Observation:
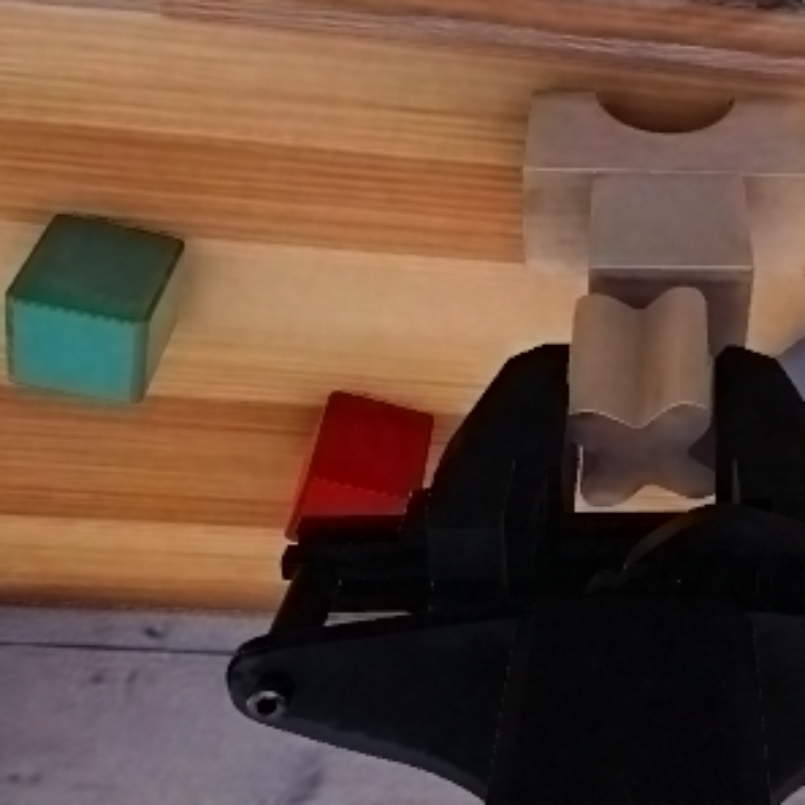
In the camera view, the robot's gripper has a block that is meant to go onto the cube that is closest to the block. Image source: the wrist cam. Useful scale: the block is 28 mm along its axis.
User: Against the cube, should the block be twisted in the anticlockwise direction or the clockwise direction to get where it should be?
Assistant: clockwise
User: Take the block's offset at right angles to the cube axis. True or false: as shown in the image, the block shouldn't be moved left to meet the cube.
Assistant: True
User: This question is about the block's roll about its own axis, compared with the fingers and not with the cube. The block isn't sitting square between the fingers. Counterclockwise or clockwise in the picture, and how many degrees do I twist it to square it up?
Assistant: Clockwise, 6.5°
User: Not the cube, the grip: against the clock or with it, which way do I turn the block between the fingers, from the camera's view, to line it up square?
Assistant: with
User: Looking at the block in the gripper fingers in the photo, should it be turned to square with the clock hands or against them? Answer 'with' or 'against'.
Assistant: with
